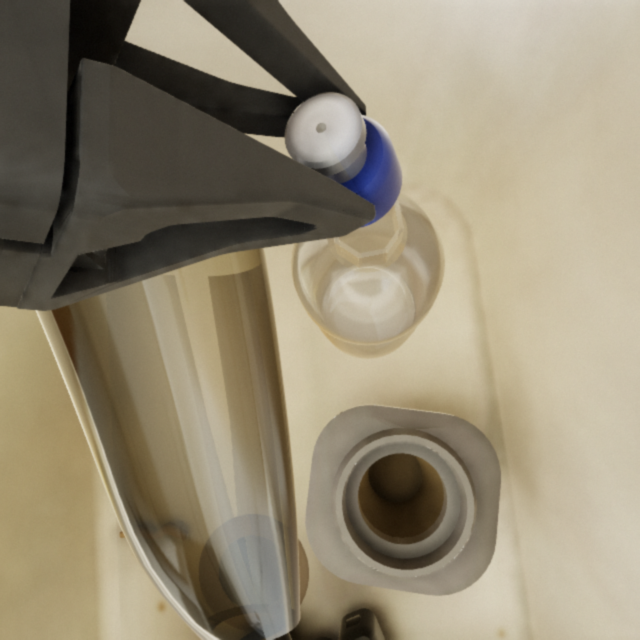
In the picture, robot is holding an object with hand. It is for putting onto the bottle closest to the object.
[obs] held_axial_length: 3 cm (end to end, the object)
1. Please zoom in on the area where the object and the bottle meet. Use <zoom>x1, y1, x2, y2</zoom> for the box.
<zoom>220, 40, 490, 310</zoom>
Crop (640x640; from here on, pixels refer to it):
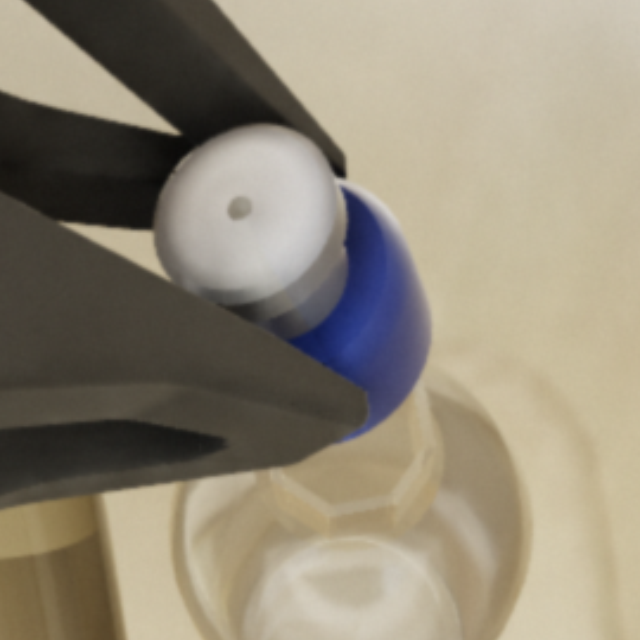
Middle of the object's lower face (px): (319, 339)
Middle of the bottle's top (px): (347, 431)
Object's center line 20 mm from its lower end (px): (270, 258)
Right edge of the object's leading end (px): (432, 320)
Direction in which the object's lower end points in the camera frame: [0.31, 0.17, 0.93]
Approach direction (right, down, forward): [0.09, 0.12, 0.99]
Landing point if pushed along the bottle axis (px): (320, 350)
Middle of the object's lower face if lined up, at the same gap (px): (347, 422)
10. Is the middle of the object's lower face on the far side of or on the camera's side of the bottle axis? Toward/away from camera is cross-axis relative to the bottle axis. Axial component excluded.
Far side
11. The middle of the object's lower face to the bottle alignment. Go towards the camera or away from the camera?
Towards
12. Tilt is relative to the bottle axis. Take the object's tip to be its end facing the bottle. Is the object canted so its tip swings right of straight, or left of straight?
Right
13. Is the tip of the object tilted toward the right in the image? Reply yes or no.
yes
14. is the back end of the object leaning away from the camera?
yes
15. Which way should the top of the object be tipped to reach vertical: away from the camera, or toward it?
toward
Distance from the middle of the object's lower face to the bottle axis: 11 mm
